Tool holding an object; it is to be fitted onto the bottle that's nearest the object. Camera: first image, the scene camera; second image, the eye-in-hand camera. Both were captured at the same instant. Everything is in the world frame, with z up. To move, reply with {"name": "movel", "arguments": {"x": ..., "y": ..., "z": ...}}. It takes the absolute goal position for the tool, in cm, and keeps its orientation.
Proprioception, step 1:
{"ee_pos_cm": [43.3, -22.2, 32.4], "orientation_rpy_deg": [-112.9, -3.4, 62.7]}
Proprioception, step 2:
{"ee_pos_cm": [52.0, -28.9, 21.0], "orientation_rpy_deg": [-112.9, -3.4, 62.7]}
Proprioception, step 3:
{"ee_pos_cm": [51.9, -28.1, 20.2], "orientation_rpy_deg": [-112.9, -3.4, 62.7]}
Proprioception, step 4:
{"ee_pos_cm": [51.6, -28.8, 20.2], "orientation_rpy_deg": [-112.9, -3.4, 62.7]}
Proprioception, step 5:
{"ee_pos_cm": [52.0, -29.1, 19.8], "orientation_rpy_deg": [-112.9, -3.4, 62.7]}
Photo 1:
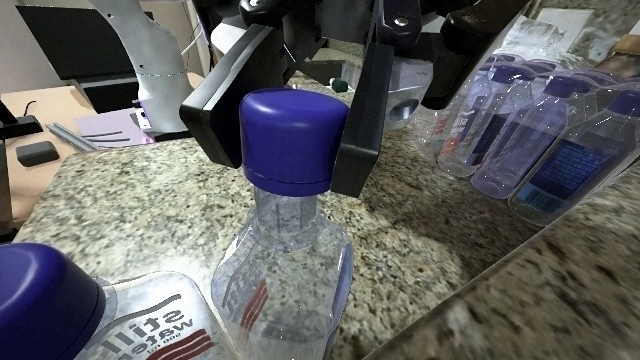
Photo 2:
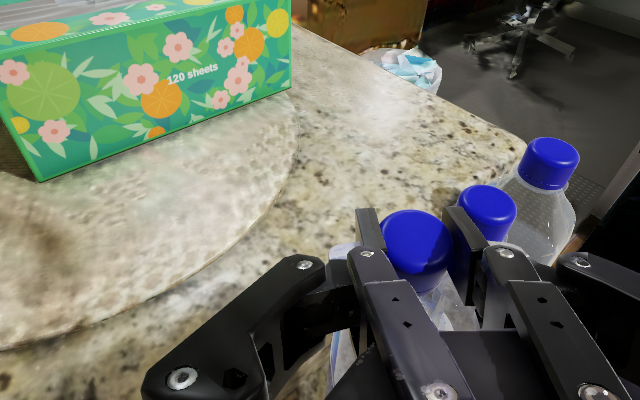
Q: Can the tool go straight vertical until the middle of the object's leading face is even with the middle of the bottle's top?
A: {"name": "movel", "arguments": {"x": 52.0, "y": -29.1, "z": 18.6}}

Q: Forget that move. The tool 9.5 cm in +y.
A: {"name": "movel", "arguments": {"x": 52.0, "y": -19.6, "z": 19.8}}
